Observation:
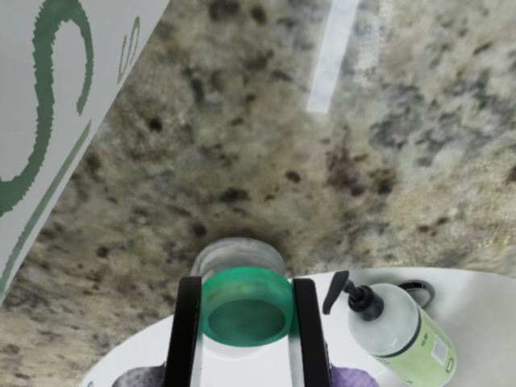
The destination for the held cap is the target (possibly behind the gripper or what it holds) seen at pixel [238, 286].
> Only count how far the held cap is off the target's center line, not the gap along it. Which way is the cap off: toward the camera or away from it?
Toward the camera, 1.9 mm.
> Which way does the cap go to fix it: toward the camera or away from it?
Away from the camera, 1.9 mm.
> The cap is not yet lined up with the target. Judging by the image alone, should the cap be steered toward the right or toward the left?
Toward the left
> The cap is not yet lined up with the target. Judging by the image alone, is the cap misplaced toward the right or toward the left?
Toward the right
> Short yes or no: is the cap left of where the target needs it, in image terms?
No
